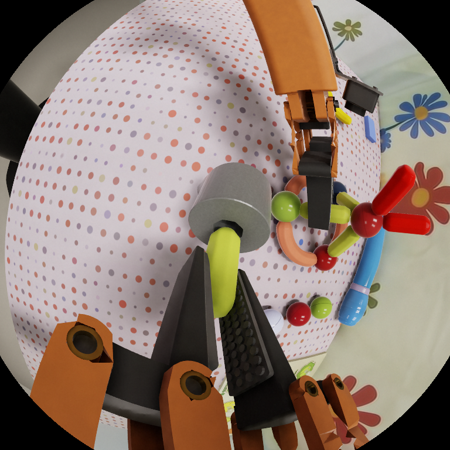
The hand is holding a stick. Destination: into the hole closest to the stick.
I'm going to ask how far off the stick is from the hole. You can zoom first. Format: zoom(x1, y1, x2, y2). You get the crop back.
zoom(140, 180, 310, 350)
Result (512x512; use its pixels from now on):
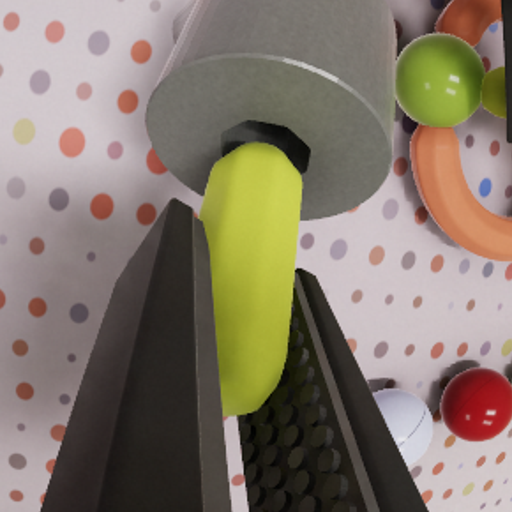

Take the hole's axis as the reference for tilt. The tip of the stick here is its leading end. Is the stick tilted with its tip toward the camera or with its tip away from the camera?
It's tilted 13° with its tip away from the camera.

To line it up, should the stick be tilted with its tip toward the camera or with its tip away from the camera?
Tilt it 13° with its tip toward the camera.

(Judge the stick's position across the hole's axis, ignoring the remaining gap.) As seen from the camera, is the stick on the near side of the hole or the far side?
far

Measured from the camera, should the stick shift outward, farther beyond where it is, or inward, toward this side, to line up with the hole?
Inward

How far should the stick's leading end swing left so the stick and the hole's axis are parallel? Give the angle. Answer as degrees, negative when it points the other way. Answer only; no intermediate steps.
-2

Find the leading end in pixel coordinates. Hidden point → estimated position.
(259, 164)

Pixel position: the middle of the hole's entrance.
(264, 152)

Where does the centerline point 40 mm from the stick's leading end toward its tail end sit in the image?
(230, 325)

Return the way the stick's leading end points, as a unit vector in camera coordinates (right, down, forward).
[0.12, -0.59, 0.80]

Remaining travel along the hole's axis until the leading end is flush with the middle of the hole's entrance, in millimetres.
2.2 mm

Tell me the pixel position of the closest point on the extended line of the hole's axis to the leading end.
(262, 160)

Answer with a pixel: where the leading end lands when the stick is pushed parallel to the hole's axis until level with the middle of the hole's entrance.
(261, 156)
